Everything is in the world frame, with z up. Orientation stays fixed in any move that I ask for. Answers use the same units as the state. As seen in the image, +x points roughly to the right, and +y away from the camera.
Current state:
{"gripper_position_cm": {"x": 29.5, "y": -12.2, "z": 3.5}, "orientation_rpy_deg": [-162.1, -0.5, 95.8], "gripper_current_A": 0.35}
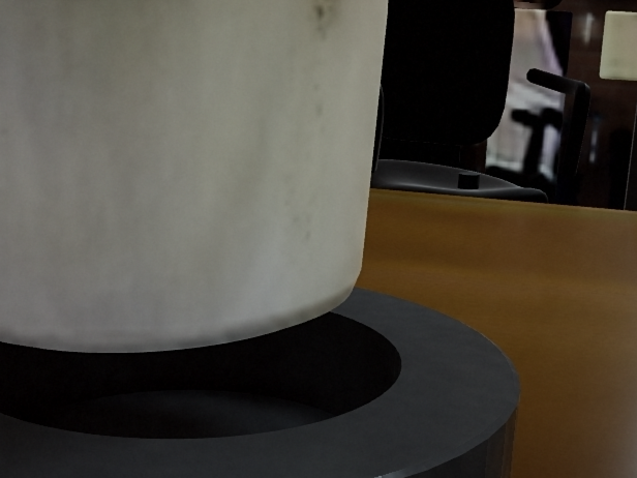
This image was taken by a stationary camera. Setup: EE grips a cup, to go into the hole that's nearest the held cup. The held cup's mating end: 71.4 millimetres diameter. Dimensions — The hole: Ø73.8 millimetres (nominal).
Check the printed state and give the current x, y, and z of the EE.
{"x": 29.5, "y": -12.2, "z": 3.5}
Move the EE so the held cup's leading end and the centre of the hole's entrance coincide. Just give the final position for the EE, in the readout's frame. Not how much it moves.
{"x": 30.0, "y": -12.1, "z": 2.5}
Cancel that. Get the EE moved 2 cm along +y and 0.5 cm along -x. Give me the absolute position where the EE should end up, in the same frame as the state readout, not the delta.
{"x": 29.0, "y": -10.2, "z": 3.5}
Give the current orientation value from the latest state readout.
[-162.1, -0.5, 95.8]
